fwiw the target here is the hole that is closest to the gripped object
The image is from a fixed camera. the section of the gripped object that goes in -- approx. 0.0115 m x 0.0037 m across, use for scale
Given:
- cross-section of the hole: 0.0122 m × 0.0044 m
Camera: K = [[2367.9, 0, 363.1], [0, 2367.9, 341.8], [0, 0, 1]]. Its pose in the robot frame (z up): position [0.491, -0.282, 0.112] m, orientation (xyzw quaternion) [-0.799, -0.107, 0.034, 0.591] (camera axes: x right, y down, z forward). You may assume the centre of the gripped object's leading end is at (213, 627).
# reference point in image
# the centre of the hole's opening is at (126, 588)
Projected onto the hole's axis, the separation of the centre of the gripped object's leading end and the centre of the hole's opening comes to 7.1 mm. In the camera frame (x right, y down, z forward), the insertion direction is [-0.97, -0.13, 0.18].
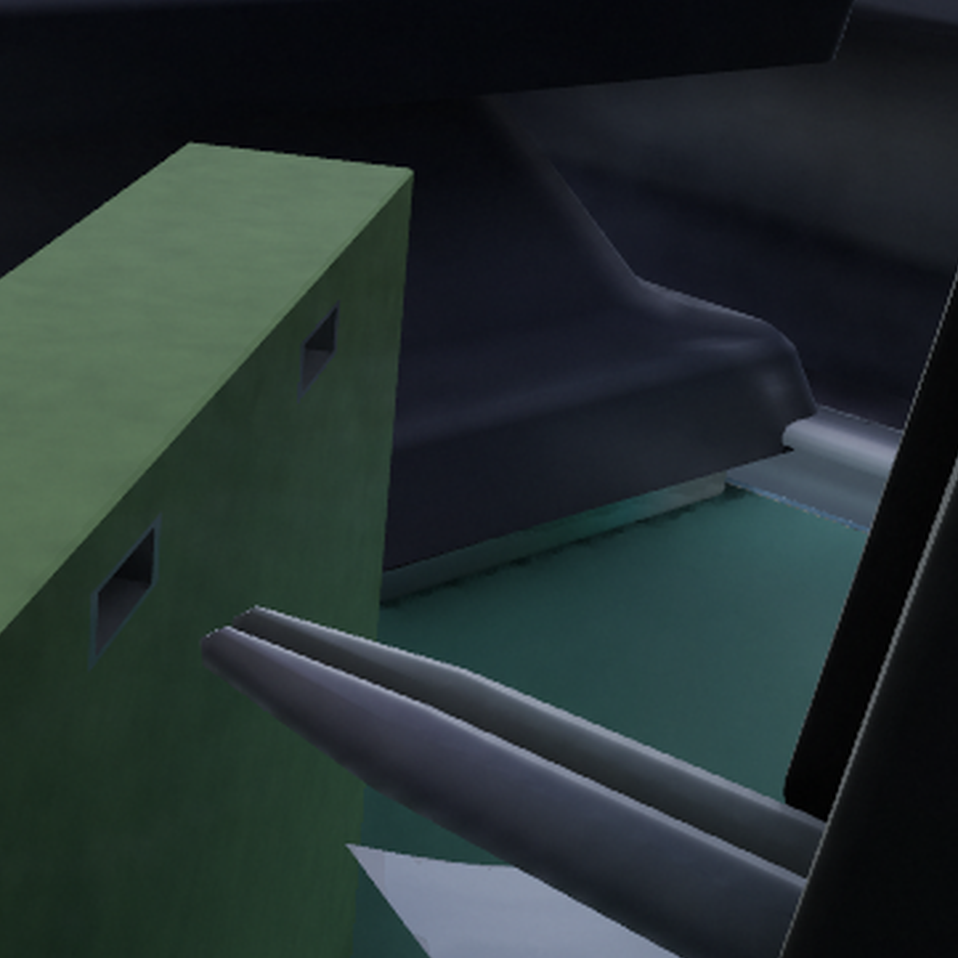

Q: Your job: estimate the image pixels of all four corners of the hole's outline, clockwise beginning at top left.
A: (154, 525), (152, 584), (95, 656), (98, 593)
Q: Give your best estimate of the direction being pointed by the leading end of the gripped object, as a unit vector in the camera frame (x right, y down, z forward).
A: [-0.90, -0.41, 0.15]
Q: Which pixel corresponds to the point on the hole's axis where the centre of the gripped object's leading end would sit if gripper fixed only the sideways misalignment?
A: (229, 604)
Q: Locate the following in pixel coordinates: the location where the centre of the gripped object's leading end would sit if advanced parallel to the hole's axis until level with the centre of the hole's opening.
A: (107, 611)
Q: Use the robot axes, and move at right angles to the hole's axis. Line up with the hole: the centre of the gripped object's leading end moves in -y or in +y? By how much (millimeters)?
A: 3.9 mm +y
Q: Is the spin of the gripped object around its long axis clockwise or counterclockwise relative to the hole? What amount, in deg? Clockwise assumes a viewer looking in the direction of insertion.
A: 6° clockwise
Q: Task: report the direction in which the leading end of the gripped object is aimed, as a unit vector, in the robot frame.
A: [-0.96, 0.07, 0.28]
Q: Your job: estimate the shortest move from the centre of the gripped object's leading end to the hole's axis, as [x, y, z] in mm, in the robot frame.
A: [0.0, 3.9, 0.0]
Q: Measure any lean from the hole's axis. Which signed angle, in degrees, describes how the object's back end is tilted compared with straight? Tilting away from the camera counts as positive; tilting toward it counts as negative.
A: +3°
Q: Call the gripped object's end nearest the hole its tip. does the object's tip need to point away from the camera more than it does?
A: yes
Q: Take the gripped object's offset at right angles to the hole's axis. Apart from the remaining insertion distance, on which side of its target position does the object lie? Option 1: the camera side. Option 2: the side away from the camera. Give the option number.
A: 1
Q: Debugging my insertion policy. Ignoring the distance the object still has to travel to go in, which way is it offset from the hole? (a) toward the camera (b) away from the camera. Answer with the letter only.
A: a
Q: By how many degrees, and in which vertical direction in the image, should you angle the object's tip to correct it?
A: 16° down
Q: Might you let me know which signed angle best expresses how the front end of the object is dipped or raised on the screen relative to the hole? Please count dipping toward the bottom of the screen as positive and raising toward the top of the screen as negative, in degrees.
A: -16°
